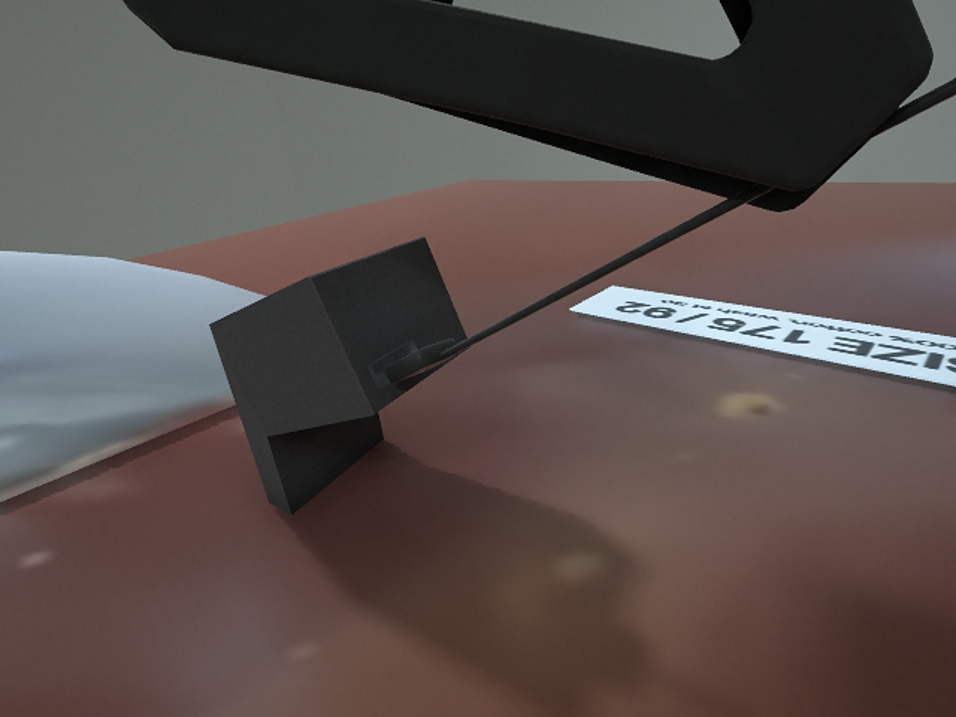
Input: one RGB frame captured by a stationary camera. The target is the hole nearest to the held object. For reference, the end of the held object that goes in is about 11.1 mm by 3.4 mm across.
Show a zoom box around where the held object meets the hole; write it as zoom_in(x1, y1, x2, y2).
zoom_in(320, 250, 610, 540)
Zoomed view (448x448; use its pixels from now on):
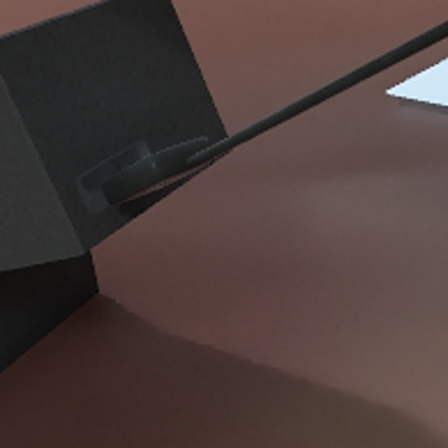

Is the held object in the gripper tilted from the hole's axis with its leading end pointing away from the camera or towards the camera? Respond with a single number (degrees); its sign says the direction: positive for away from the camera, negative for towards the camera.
5

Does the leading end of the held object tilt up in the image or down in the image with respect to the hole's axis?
Down

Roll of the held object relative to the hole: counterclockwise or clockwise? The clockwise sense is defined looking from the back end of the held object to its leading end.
Clockwise

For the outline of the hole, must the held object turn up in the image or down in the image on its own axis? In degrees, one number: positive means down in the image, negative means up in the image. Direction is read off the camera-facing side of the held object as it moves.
9

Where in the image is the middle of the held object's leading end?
(130, 186)

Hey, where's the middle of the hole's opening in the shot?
(118, 175)

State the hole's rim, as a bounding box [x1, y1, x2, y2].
[78, 142, 154, 212]

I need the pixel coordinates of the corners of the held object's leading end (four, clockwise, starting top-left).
(92, 185), (155, 163), (166, 186), (104, 211)

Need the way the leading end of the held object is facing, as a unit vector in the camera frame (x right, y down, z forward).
[-0.67, 0.33, 0.66]

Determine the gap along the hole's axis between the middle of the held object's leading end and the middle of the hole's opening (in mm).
1.5

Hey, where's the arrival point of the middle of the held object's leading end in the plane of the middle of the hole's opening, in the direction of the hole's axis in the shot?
(122, 188)
